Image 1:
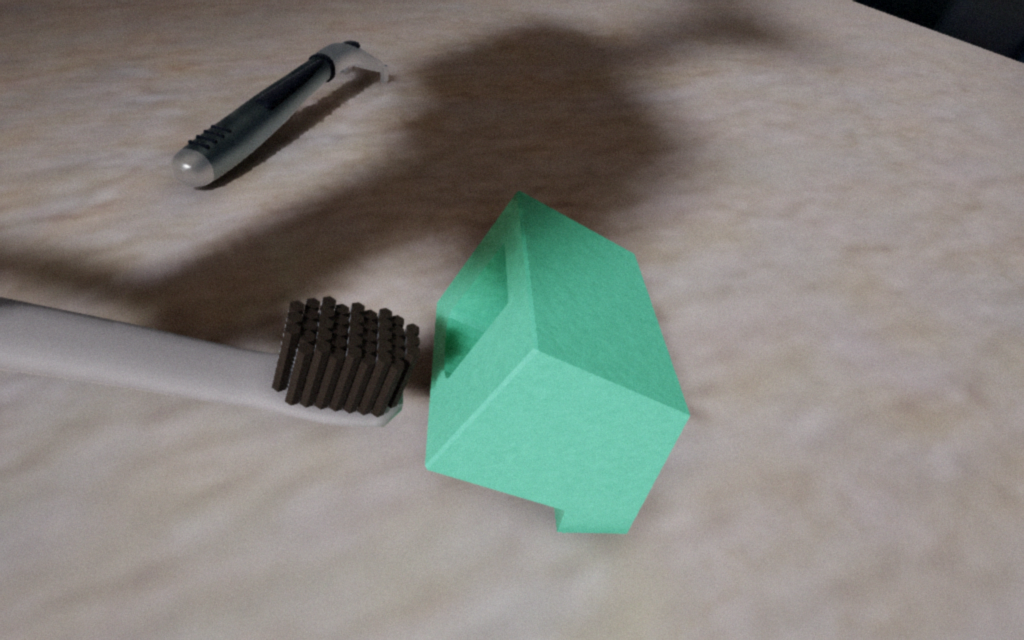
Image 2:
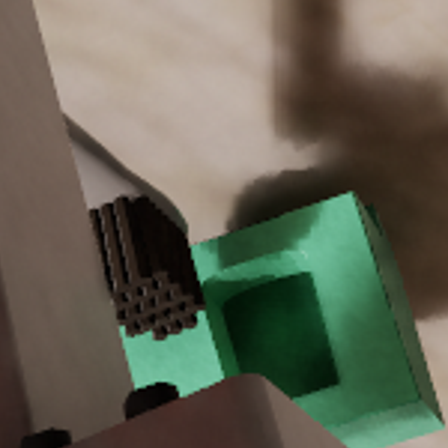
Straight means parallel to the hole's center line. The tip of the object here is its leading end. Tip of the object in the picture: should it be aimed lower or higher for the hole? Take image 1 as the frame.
lower
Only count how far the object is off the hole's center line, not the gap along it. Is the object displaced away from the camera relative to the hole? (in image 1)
No
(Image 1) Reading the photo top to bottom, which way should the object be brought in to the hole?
Toward the top
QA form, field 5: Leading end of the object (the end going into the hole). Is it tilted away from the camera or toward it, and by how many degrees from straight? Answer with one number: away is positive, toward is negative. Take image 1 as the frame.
-3°
